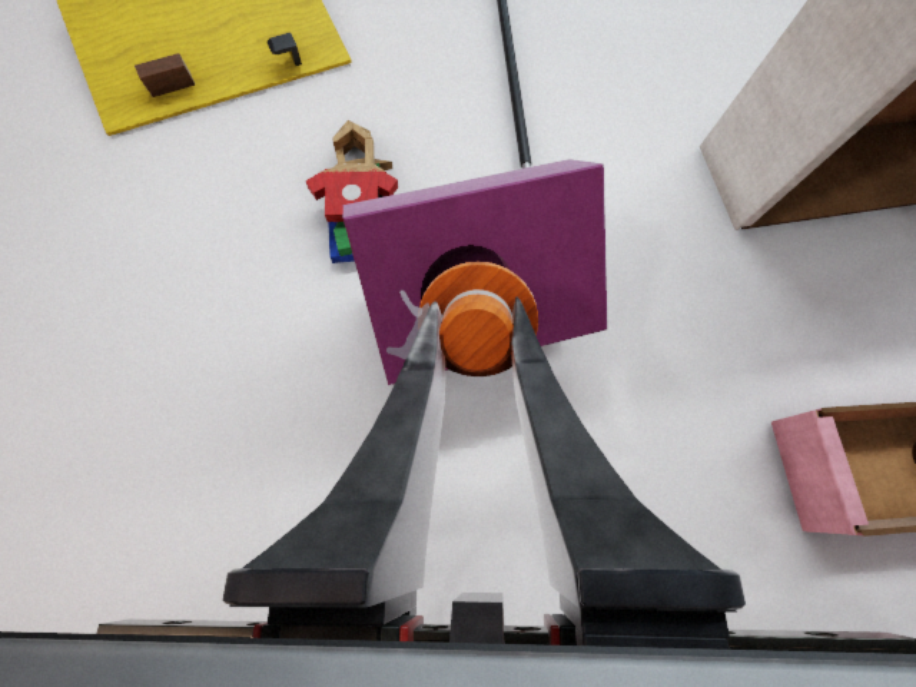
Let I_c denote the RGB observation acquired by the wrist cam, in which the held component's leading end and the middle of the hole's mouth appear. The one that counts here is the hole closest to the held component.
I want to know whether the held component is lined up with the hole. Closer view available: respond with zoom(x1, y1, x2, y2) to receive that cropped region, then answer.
zoom(350, 140, 620, 410)
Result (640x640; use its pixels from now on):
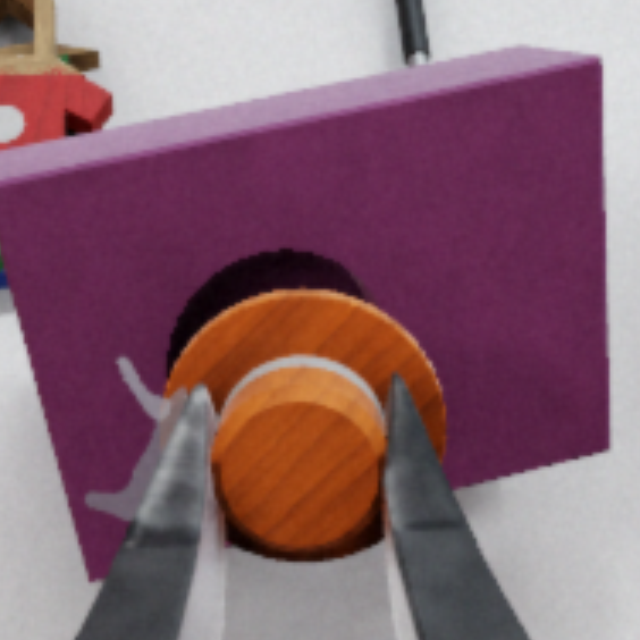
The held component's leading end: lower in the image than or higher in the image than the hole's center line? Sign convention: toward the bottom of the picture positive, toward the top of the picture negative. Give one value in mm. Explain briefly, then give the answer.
Leading end at (302, 427), hole at (279, 363)
Gap along the axis ≈ 38.8 mm
Pushed straight in, it lands at (241, 338)
Its miss has a component of 27.5 px toward the top of the picture
Scale that way ≈ 5.99 px/mm
Offset = 27.5 / 5.99 = 4.6 mm
Final answer: -4.6
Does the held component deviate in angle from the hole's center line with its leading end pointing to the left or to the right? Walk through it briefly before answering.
Leading end at (302, 427)
10 mm back along its center line: (300, 456)
If it were straight, that would be at (323, 457)
The difference has a component of 22.0 px to the left
At about 8.12 px/mm, that's 22.0 / 8.12 = 2.7 mm
Its tail end leans asin(2.7 / 10) = 16° that way, so its leading end points to the right
Final answer: right
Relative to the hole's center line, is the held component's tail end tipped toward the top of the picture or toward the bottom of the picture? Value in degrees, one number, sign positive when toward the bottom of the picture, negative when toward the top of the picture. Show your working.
Leading end at (302, 427)
10 mm back along its center line: (300, 456)
If it were straight, that would be at (323, 457)
The difference has a component of 1.7 px toward the top of the picture
At about 7.69 px/mm, that's 1.7 / 7.69 = 0.2 mm
Its tail end leans asin(0.2 / 10) = 1° that way, so its leading end points toward the bottom of the picture
Final answer: -1
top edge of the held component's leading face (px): (305, 288)
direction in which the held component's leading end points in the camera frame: [0.06, -0.40, 0.92]
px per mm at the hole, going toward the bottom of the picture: 5.9
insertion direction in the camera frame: [-0.21, -0.41, 0.89]
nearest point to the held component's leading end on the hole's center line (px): (349, 456)
